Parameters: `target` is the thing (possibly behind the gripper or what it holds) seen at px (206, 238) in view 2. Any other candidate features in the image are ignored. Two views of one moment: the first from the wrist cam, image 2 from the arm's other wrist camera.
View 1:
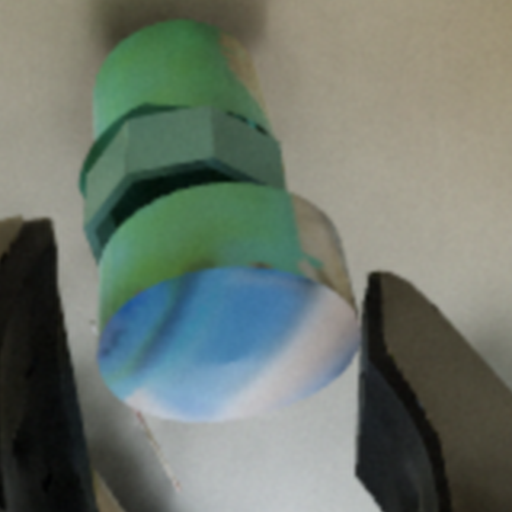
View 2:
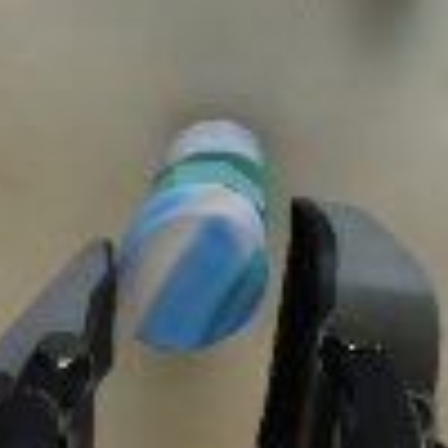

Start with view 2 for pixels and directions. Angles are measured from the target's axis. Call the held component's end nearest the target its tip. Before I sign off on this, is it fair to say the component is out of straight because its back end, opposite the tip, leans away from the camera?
No
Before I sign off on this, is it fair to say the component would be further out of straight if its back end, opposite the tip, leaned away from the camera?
No
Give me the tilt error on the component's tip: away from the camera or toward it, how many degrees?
Away from the camera, 3°
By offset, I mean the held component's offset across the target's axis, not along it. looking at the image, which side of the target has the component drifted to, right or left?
left
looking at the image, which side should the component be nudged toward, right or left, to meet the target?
right
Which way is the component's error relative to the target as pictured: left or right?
Left
